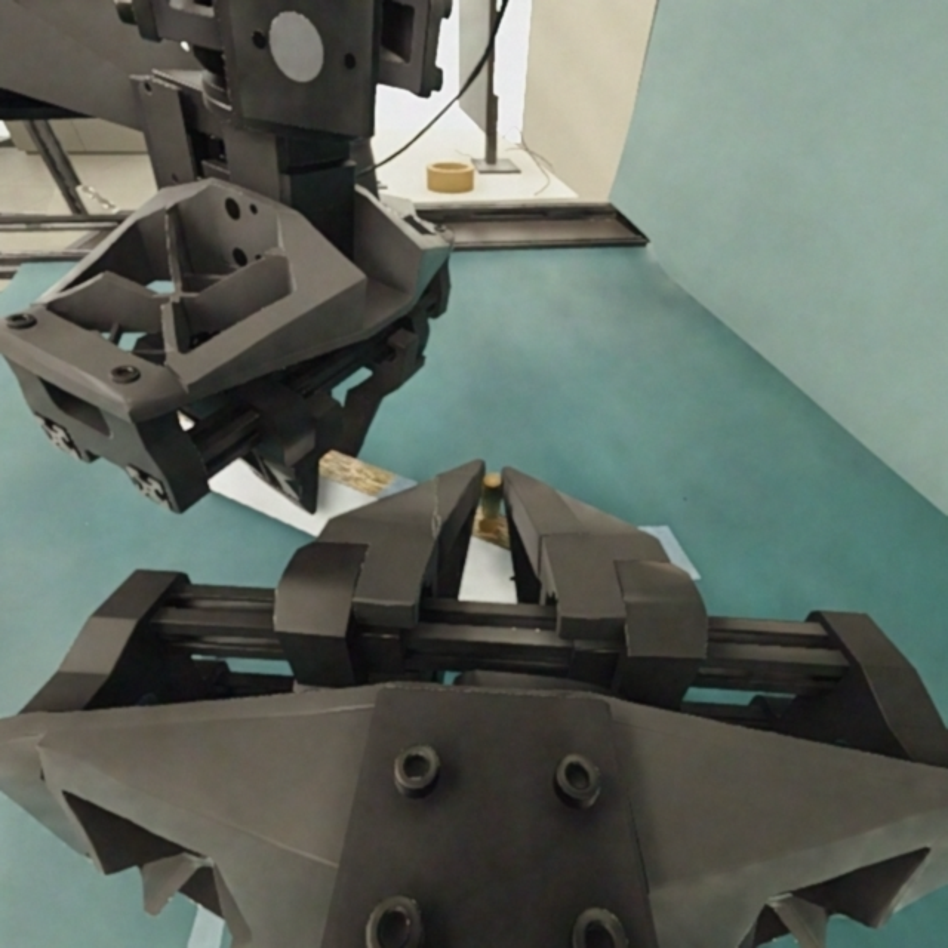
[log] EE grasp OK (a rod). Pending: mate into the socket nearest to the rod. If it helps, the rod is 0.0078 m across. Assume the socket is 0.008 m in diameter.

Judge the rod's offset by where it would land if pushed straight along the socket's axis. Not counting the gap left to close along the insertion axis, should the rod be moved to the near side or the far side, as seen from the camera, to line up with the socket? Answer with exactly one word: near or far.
near
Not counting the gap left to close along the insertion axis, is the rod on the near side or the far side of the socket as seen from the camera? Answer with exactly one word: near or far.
far
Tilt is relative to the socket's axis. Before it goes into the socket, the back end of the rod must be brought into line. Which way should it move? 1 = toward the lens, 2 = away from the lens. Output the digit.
2
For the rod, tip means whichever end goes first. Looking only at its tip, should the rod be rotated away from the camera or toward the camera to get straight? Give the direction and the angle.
Toward the camera, 11°
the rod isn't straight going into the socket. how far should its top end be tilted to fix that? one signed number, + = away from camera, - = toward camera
+11°
